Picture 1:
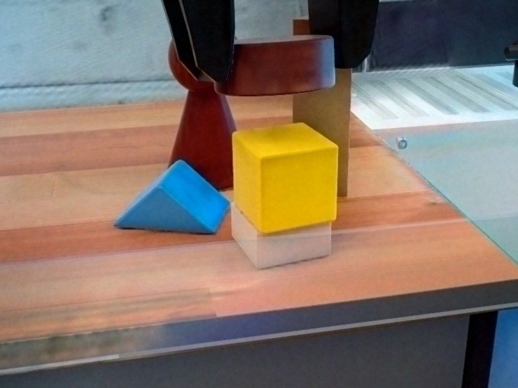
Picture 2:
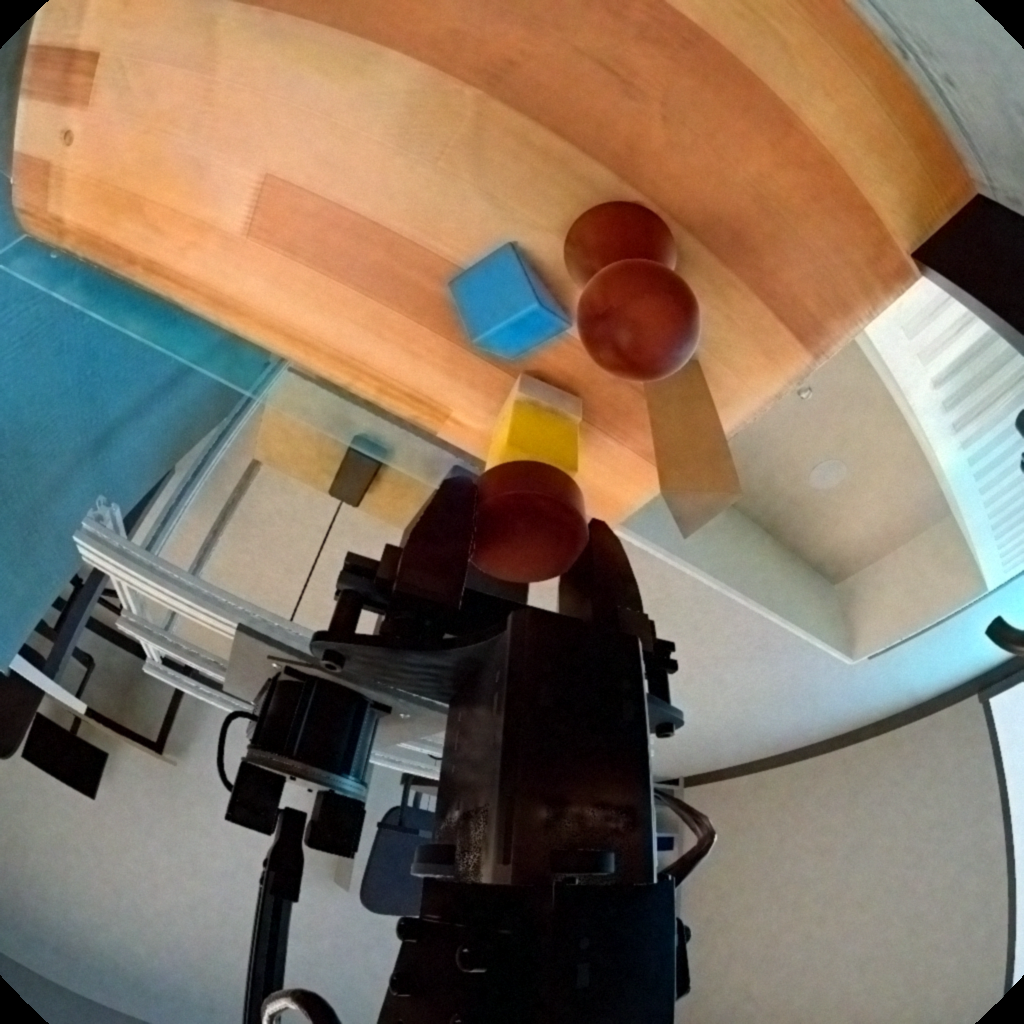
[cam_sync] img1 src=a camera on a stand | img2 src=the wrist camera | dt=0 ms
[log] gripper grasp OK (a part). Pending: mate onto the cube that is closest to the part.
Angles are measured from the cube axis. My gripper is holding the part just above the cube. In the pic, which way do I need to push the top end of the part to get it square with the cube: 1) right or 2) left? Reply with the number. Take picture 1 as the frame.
1

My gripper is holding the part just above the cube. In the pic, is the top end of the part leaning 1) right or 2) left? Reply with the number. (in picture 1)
2

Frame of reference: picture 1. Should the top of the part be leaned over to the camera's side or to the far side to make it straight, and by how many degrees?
To the camera's side, 9 degrees.

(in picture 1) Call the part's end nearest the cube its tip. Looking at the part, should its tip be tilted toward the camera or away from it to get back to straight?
away

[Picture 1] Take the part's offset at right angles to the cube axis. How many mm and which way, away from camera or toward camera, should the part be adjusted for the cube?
4 mm toward the camera.

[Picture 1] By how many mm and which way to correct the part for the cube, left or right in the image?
3 mm right
